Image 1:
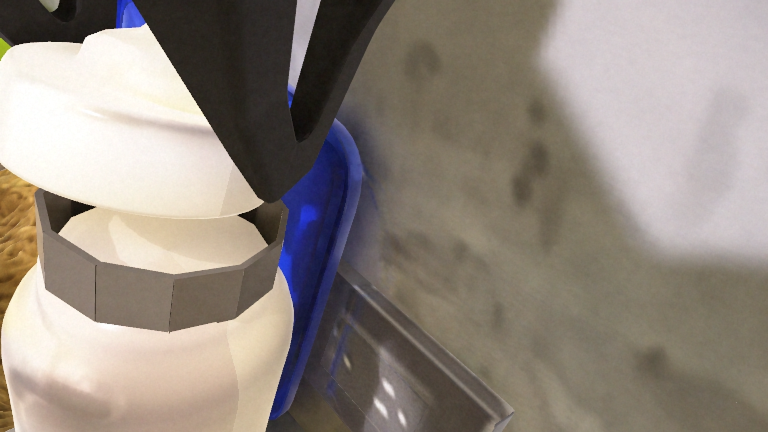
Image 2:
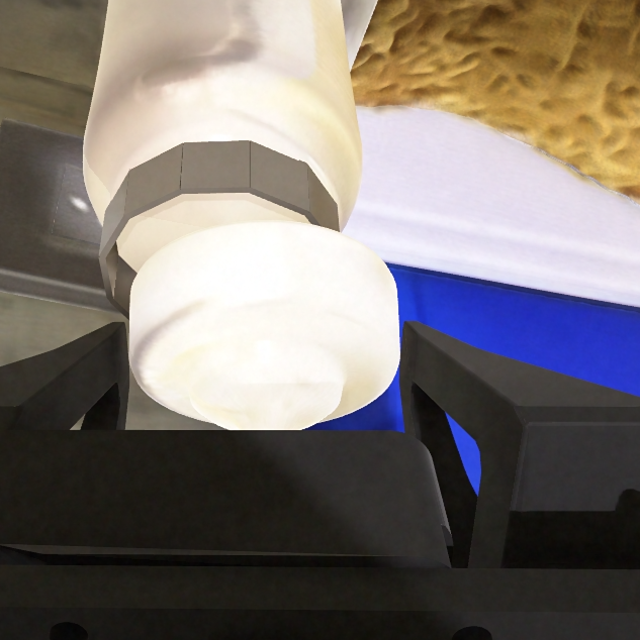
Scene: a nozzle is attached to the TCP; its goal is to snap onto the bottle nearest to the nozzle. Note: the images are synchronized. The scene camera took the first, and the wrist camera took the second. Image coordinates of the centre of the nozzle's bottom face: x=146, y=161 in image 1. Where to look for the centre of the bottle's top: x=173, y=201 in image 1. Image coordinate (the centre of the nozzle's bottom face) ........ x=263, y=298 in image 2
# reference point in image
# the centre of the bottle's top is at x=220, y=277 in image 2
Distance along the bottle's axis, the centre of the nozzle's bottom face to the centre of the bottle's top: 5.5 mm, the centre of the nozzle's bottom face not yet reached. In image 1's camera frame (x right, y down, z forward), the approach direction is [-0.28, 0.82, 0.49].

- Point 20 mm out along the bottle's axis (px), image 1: x=182, y=116
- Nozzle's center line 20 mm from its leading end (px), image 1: x=167, y=72
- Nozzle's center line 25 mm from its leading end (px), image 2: x=265, y=412
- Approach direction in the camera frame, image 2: [0.02, -0.76, 0.65]
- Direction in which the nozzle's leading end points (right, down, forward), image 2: [0.01, -0.88, 0.48]
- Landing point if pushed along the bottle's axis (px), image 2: x=263, y=278
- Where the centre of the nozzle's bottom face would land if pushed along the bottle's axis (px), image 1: x=145, y=183
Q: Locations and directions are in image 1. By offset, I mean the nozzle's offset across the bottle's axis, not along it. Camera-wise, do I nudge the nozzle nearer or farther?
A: nearer
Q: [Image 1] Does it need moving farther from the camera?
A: No.
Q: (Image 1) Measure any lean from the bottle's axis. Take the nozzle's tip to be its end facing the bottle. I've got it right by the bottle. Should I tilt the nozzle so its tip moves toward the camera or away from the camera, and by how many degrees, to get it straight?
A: Tip away from the camera, 8°
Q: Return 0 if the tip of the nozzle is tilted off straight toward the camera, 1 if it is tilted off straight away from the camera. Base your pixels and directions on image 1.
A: 0
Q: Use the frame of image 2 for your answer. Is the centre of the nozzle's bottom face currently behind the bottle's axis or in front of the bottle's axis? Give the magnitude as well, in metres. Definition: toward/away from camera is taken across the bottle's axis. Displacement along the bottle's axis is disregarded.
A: Behind, 0.0002 m
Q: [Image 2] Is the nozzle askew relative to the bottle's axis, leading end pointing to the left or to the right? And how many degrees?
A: 0°
